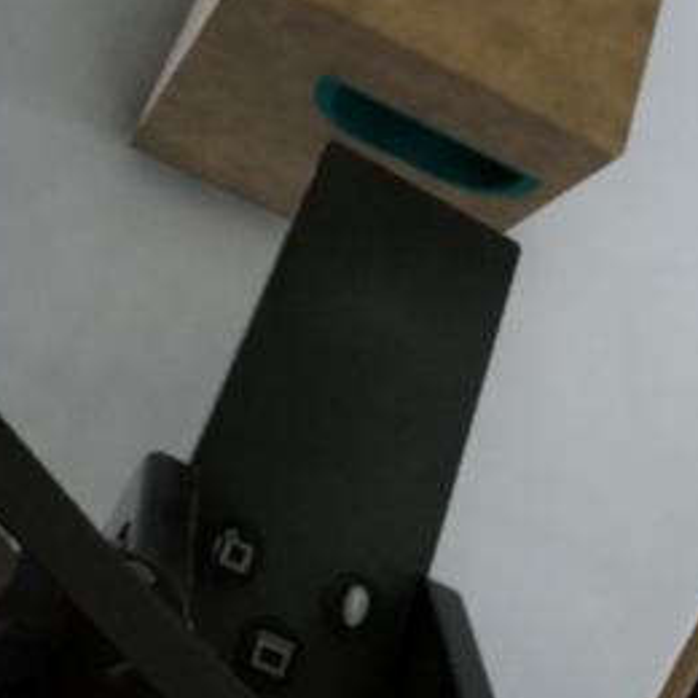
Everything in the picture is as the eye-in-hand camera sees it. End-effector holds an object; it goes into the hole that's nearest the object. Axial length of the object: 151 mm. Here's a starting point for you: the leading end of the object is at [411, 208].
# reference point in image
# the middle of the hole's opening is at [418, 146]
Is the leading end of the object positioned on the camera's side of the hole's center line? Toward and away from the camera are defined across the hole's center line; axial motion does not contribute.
yes
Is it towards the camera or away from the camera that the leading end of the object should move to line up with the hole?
away
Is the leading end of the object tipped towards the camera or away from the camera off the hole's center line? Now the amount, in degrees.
9° away
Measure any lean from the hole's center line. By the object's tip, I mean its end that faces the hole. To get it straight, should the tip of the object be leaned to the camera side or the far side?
Lean it 9° to the camera side.
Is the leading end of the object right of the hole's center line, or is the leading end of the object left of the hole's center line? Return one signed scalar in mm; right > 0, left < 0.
2.4
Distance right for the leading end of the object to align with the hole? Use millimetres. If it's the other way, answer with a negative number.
-2.4
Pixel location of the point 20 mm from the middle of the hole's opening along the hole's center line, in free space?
[386, 240]
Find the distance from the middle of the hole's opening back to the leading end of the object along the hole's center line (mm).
18.0
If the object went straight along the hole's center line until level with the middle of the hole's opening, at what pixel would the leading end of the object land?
[440, 121]
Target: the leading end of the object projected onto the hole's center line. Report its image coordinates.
[390, 230]
